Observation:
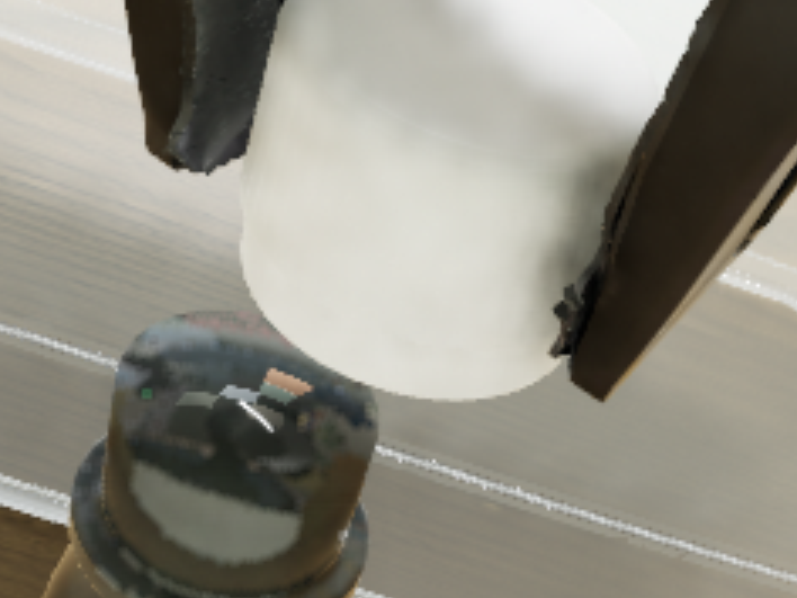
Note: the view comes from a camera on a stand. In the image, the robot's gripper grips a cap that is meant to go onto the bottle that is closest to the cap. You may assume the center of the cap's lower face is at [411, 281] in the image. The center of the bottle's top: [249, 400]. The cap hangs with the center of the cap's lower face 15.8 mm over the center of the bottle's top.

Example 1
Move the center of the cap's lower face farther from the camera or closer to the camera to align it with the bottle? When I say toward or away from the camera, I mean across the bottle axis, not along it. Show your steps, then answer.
Bottom at [411, 281], bottle at [249, 400]
Gap along the axis ≈ 15.8 mm
Pushed straight on, it lands at [368, 419]
Its miss has a component of 14.7 px farther from the camera
Scale that way ≈ 7.52 px/mm
Offset = 14.7 / 7.52 = 2.0 mm
=> closer
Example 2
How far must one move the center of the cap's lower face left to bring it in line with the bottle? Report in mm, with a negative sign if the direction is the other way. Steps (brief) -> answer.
Bottom at [411, 281], bottle at [249, 400]
Gap along the axis ≈ 15.8 mm
Pushed straight on, it lands at [368, 419]
Its miss has a component of 119.9 px right
Scale that way ≈ 11.1 px/mm
Offset = 119.9 / 11.1 = 10.8 mm
=> 10.8
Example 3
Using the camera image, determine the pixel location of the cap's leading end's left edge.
[242, 234]
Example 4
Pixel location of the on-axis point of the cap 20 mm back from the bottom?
[473, 61]
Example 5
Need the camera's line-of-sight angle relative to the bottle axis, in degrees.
48°
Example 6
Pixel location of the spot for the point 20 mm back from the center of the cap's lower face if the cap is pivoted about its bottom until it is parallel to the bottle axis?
[479, 64]
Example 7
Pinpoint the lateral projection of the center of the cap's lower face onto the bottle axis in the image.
[282, 258]
